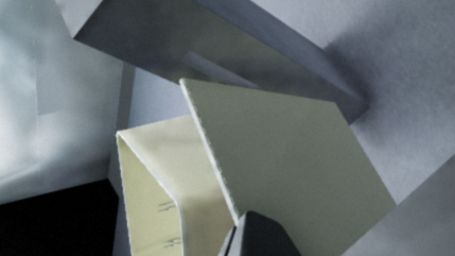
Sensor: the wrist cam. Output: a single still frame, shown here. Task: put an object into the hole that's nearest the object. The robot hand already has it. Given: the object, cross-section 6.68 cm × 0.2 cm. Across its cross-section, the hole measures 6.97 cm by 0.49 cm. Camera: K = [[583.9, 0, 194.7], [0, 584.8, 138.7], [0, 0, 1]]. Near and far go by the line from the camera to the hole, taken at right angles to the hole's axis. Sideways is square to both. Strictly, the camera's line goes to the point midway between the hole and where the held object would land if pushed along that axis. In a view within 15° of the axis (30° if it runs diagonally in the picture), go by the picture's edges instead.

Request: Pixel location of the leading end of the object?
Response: x=263, y=92

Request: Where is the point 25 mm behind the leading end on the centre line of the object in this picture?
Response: x=291, y=147

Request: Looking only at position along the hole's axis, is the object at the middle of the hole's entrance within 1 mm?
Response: No

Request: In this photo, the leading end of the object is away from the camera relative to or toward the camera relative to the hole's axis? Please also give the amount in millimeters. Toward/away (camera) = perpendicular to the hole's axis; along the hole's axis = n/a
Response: 4.7 mm toward

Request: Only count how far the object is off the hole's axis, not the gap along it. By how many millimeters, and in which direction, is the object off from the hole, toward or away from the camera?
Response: 4.7 mm toward the camera

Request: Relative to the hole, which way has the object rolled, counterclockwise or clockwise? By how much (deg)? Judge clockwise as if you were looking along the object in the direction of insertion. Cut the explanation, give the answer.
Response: 18° counterclockwise

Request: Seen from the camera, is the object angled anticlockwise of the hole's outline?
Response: Yes

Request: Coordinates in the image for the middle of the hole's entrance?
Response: x=247, y=87

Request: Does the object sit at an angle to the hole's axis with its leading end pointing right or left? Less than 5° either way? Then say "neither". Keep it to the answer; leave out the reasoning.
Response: Right

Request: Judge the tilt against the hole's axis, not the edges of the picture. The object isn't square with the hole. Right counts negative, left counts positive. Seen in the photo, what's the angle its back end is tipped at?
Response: 6°

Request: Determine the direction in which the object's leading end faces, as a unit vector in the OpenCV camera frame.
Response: [-0.29, -0.75, 0.59]

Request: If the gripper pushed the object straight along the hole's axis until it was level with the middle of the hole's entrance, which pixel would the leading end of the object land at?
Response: x=251, y=75

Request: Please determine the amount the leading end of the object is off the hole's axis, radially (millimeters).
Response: 5.8
